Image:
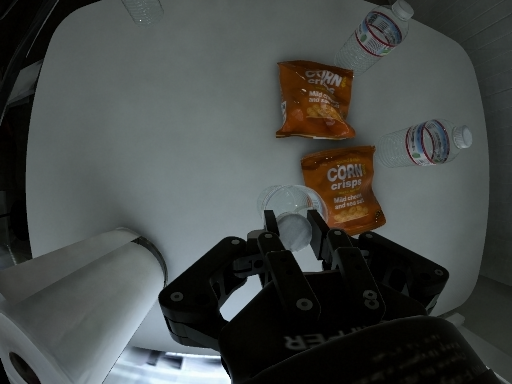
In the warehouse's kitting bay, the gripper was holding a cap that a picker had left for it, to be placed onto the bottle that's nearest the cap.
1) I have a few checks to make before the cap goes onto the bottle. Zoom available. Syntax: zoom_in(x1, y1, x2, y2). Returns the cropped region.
zoom_in(220, 160, 340, 280)
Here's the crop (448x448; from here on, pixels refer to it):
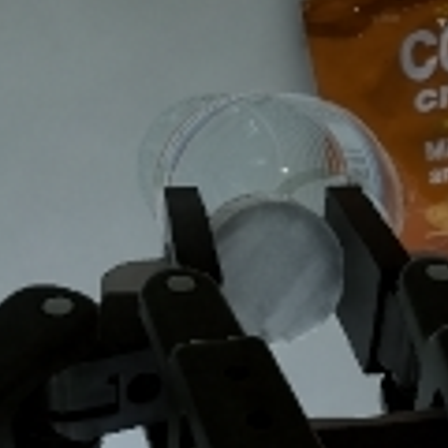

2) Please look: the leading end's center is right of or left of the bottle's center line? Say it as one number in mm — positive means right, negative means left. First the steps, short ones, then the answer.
Leading end at (261, 261), bottle at (323, 231)
Gap along the axis ≈ 25.2 mm
Pushed straight on, it lands at (237, 240)
Its miss has a component of 86.2 px left
Scale that way ≈ 4.19 px/mm
Offset = 86.2 / 4.19 = 20.6 mm
Final answer: -20.6

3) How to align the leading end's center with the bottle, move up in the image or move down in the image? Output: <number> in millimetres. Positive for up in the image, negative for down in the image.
1.5
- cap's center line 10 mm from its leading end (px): (270, 271)
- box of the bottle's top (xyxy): [261, 168, 382, 293]
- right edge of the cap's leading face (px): (329, 259)
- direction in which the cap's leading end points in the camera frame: [-0.03, -0.02, 1.00]
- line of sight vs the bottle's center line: 19°
